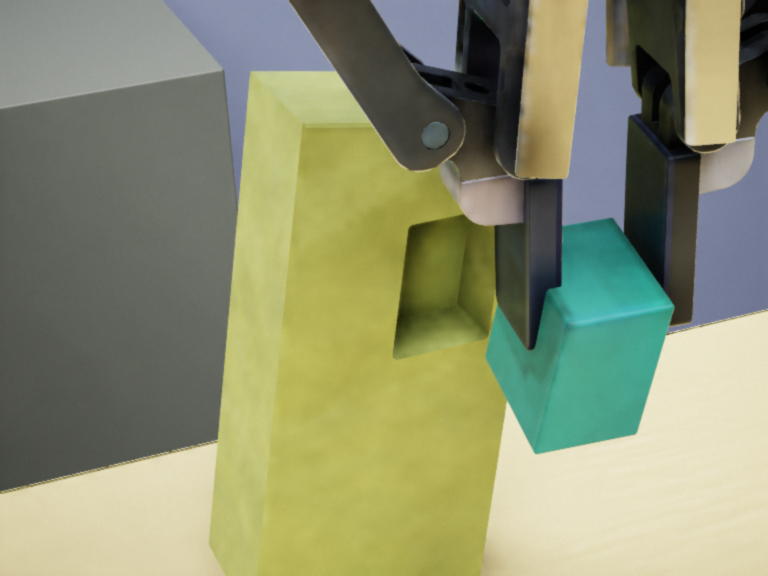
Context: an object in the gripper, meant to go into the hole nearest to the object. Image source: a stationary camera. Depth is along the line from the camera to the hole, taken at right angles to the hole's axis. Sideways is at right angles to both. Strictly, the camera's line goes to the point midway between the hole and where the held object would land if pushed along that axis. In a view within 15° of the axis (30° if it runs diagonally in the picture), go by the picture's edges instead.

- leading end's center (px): [547, 287]
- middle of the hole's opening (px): [449, 283]
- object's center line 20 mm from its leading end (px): [581, 343]
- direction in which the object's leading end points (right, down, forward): [-0.27, -0.55, 0.79]
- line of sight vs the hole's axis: 34 deg
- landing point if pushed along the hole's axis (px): [484, 229]
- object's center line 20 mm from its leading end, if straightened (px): [591, 327]
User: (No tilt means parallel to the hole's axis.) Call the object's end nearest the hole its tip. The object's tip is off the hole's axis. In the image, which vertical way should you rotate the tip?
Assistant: Down
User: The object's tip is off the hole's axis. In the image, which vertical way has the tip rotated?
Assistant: Up
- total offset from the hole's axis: 14.4 mm
